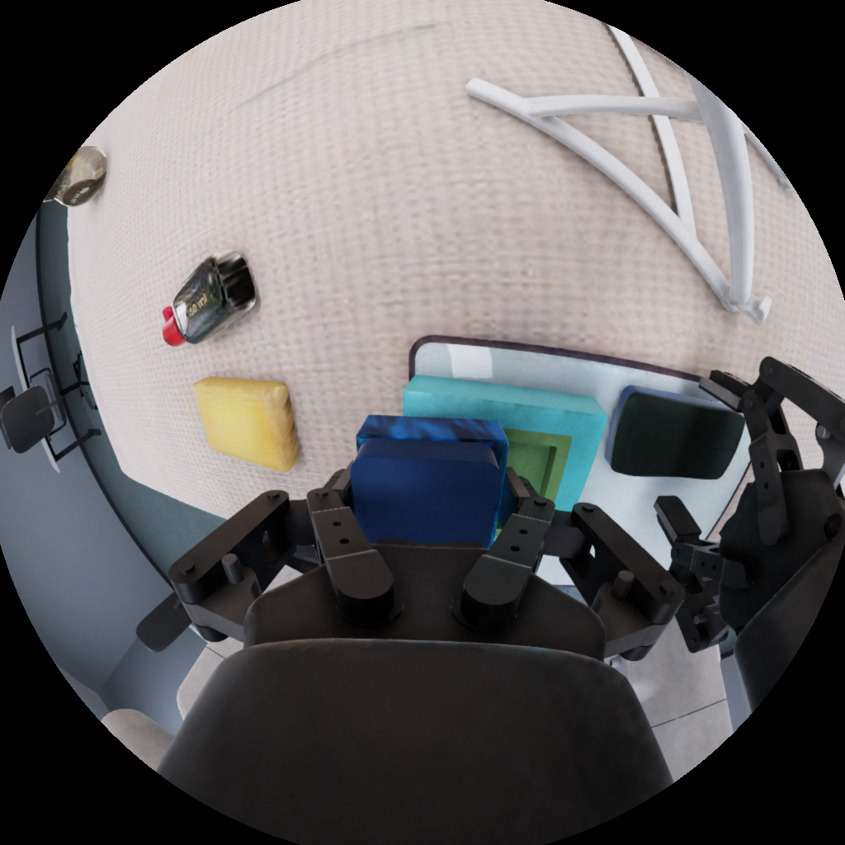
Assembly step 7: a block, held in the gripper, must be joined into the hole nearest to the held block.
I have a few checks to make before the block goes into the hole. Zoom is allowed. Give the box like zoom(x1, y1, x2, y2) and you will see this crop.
zoom(320, 230, 670, 580)
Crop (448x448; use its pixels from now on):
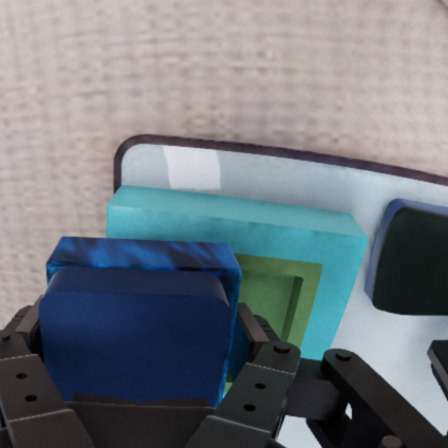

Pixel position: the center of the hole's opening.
(218, 330)

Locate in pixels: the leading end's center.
(144, 312)

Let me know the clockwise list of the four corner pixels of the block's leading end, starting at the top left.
(60, 234), (235, 243), (212, 373), (67, 366)

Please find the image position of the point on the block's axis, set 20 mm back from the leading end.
(143, 340)

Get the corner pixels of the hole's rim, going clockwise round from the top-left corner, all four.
(147, 257), (309, 277), (272, 387), (140, 370)

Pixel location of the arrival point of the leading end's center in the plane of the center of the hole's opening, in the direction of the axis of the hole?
(151, 289)

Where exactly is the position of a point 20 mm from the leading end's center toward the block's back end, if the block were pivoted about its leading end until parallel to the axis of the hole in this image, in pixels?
(134, 343)

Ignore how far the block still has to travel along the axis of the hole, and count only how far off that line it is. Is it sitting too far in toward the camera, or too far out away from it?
Too far in toward the camera

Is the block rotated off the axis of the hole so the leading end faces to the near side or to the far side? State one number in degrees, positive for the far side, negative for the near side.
+5.5

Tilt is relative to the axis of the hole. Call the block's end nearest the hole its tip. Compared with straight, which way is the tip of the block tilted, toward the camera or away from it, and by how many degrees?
Away from the camera, 5.5°

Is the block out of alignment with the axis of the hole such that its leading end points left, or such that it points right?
left

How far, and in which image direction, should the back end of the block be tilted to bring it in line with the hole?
9.4° to the left

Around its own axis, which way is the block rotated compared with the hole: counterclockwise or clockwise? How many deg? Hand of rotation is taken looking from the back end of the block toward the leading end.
0.4° counterclockwise

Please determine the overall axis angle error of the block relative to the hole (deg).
10.9

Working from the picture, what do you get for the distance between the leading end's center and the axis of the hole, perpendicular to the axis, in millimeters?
38.0
